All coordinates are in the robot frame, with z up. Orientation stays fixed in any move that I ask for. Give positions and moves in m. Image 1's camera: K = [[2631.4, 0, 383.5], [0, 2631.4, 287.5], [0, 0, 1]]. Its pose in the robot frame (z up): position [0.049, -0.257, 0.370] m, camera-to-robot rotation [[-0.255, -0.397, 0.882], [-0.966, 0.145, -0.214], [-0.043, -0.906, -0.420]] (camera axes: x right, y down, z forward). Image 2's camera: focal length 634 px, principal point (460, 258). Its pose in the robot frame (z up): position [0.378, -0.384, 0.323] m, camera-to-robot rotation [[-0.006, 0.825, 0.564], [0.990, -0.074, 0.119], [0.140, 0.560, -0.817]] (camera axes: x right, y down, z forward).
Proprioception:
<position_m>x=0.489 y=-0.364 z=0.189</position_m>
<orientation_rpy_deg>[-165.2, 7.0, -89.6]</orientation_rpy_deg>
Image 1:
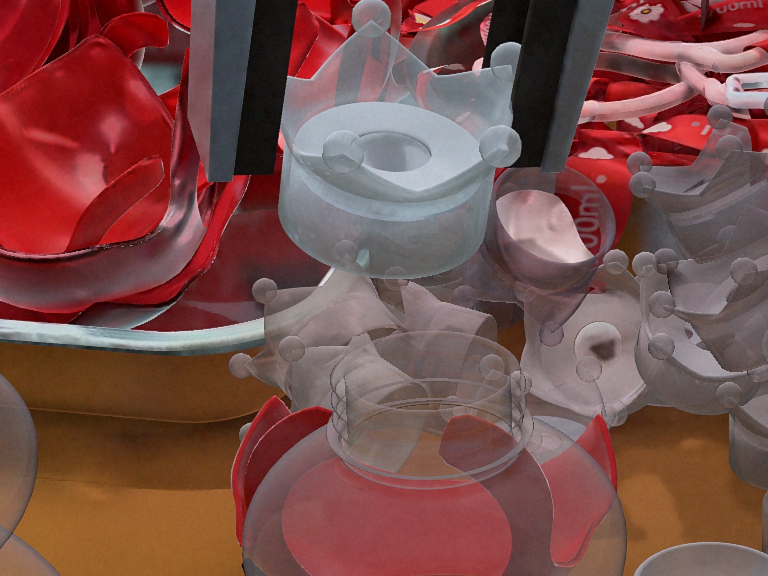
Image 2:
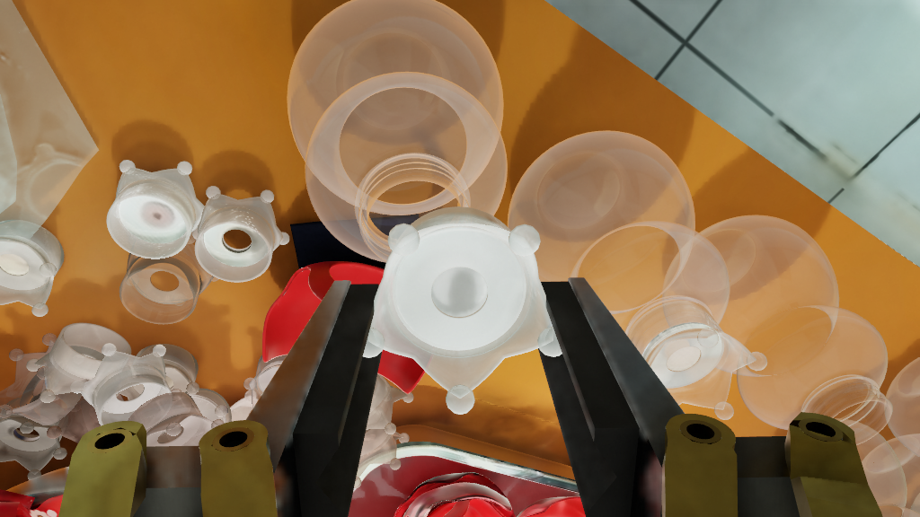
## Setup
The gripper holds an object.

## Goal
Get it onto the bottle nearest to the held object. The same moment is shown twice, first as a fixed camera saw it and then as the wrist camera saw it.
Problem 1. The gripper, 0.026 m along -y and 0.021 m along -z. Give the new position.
x=0.489 y=-0.390 z=0.168

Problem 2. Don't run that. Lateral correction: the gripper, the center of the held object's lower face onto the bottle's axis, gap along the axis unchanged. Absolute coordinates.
x=0.494 y=-0.373 z=0.189
